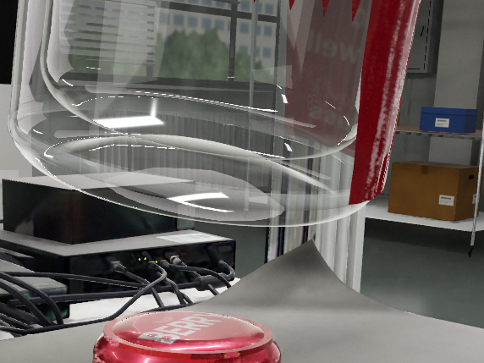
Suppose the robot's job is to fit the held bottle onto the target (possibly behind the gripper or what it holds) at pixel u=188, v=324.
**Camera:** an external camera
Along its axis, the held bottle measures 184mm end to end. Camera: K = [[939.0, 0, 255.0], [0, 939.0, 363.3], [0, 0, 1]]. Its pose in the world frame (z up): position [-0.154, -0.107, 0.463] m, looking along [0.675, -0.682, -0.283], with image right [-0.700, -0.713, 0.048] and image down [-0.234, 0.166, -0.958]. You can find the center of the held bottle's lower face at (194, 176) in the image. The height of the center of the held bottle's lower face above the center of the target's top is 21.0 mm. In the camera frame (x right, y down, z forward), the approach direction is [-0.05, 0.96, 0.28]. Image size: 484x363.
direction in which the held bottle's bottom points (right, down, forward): [-0.17, 0.89, 0.42]
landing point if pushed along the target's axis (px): (190, 316)
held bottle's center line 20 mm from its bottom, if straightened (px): (198, 31)
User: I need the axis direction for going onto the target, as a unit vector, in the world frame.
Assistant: [0.00, 0.00, -1.00]
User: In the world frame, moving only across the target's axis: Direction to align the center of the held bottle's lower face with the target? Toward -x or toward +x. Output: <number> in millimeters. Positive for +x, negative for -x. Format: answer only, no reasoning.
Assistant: -3.6
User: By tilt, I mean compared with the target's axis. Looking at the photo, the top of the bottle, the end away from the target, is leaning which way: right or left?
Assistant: right
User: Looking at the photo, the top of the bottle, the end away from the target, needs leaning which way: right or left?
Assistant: left
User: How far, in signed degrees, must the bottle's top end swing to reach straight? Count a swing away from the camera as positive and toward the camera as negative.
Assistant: +9°
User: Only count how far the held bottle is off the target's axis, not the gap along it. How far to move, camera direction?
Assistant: 5.0 mm toward the camera.
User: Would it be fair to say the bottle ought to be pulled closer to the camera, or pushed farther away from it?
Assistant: pulled
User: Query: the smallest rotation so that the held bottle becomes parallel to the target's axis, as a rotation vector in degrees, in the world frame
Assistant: [1, 11, 0]
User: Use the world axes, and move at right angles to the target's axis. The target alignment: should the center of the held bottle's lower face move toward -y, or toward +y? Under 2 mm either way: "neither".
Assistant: +y
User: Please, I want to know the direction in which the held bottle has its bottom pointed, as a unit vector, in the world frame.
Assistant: [0.19, -0.02, -0.98]
